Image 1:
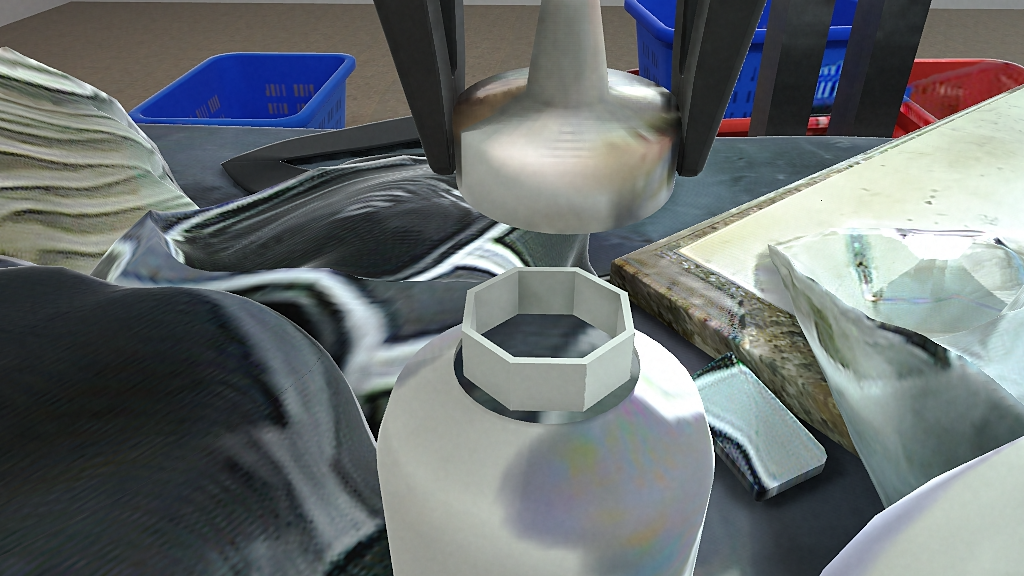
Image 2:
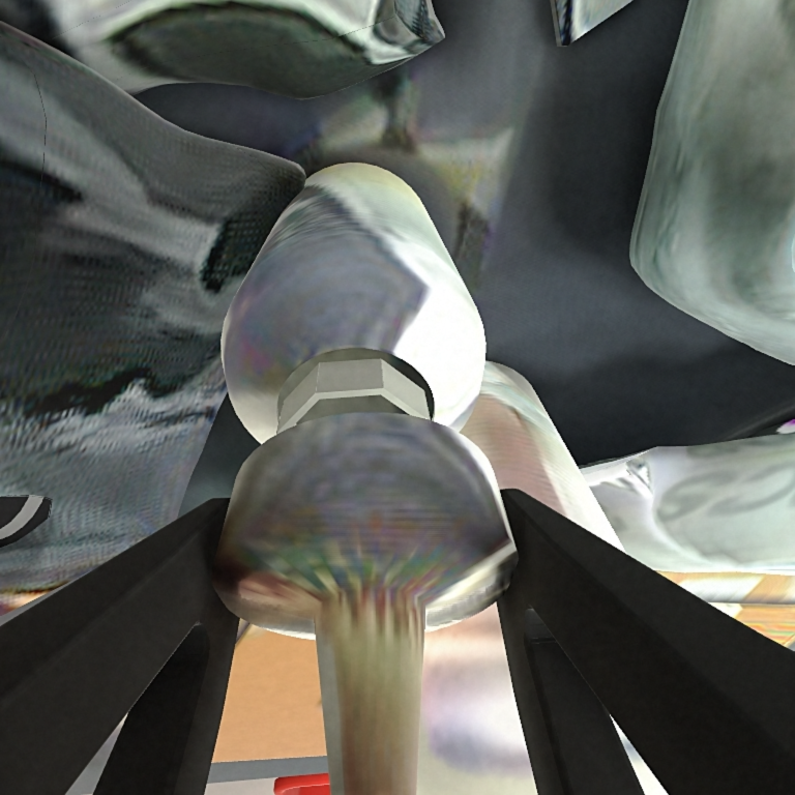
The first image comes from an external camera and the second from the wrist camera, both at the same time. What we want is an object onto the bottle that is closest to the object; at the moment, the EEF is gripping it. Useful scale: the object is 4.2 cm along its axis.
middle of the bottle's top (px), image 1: x=547, y=309
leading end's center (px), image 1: x=564, y=177
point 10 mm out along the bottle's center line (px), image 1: x=548, y=261
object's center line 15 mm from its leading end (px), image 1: x=567, y=95
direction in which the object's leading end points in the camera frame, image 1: [0.01, 0.79, 0.62]
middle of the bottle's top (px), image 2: x=356, y=450
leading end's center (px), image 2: x=367, y=499
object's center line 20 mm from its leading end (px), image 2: x=371, y=651
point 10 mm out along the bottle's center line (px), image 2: x=356, y=488
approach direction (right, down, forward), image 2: [-0.07, -0.59, 0.80]
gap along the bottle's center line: 20.9 mm
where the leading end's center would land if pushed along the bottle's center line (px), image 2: x=366, y=410
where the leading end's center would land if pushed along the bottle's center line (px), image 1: x=561, y=280
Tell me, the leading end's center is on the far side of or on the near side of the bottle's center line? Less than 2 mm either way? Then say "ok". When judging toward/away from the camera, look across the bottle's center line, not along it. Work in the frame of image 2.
near side
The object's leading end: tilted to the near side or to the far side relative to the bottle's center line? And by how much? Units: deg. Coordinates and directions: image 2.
5° to the near side
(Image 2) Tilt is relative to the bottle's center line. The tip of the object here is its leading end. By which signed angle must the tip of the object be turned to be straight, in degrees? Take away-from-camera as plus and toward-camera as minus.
+5°
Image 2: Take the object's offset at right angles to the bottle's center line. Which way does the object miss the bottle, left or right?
right
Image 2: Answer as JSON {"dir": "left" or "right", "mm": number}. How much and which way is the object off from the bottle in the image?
{"dir": "right", "mm": 1.8}
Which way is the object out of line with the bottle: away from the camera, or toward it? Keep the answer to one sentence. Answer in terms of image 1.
It is out of line away from the camera.
